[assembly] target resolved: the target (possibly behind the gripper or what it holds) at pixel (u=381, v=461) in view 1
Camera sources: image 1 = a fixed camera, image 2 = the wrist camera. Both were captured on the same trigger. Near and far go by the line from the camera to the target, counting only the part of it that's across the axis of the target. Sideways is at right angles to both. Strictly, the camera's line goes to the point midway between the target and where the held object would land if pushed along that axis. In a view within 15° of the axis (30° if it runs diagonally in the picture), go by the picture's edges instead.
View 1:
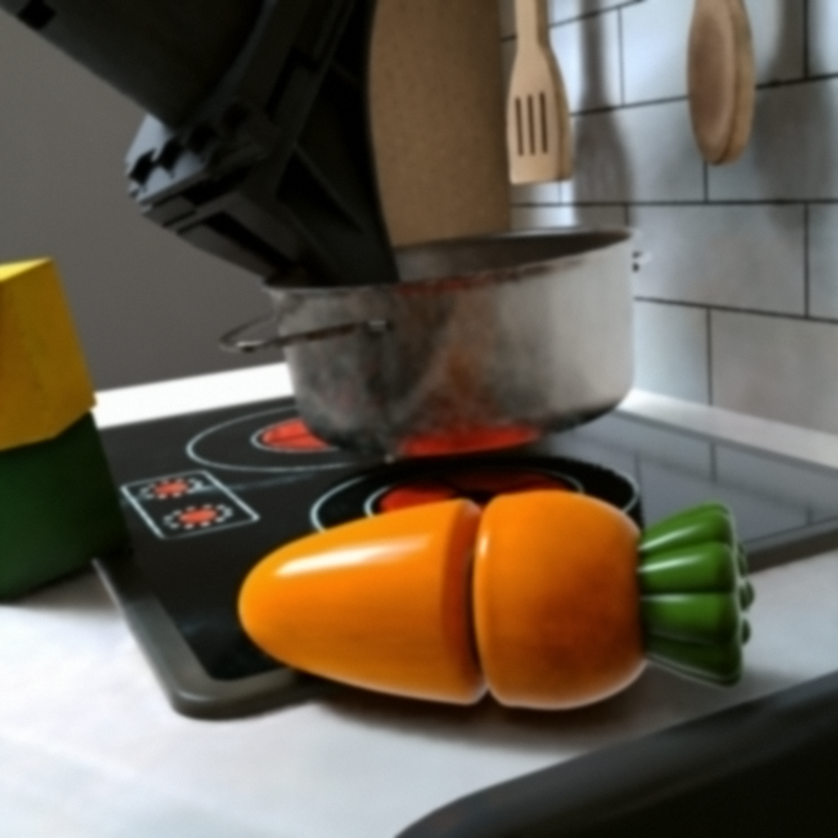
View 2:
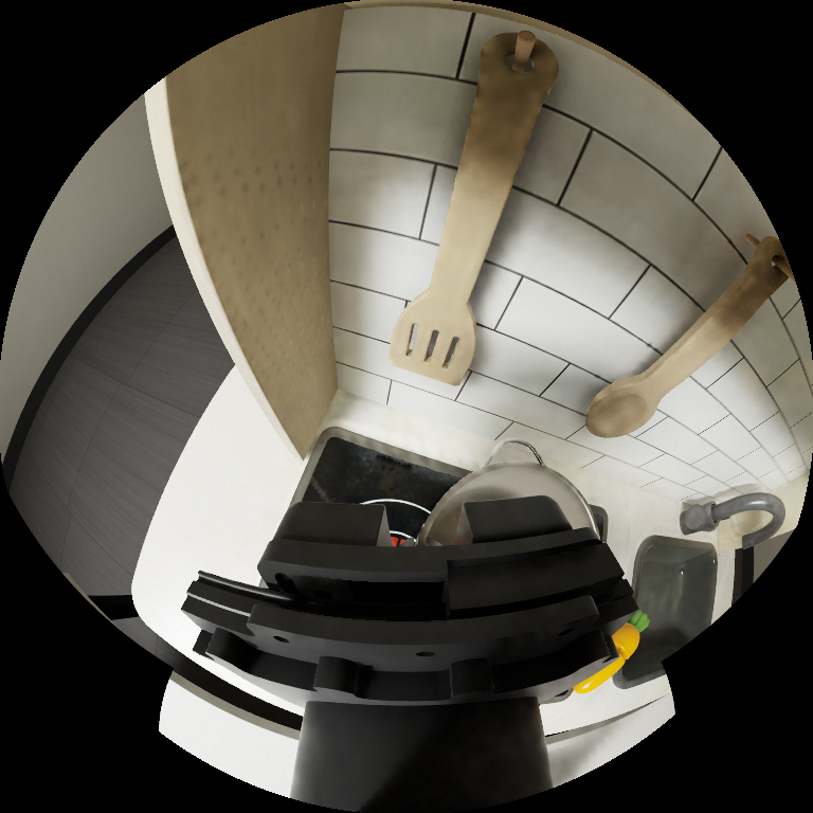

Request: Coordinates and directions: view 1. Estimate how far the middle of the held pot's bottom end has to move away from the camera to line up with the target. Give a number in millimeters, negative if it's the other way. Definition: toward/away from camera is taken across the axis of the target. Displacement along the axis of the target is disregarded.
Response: -5.8

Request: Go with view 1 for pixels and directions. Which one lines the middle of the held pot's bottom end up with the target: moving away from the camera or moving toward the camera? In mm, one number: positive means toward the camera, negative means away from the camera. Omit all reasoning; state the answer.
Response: 5.8

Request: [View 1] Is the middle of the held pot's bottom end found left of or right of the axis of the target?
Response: right

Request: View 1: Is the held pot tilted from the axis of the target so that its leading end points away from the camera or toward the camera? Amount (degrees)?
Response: away, 1°

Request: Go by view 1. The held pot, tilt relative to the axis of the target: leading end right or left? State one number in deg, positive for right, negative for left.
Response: 2

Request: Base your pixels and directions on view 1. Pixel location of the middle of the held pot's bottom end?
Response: (468, 412)

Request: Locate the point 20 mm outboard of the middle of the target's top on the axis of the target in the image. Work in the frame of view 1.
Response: (375, 401)

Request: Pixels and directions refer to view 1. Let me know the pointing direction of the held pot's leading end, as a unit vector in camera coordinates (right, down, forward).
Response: [0.13, 0.96, 0.24]

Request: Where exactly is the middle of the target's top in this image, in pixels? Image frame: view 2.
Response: (461, 596)

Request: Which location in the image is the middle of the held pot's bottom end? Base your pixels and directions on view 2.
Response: (486, 560)

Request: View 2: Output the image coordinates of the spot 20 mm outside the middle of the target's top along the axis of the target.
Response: (471, 600)

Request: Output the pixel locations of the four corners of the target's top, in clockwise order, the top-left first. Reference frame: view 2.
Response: (330, 434), (604, 516), (567, 695), (249, 643)

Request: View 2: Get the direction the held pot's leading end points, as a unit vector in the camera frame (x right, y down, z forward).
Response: [-0.13, 0.44, 0.89]

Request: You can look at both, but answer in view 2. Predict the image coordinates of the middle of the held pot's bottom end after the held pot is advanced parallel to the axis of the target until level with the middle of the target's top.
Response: (480, 560)

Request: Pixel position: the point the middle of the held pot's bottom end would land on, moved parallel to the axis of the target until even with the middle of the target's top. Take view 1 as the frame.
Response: (471, 448)
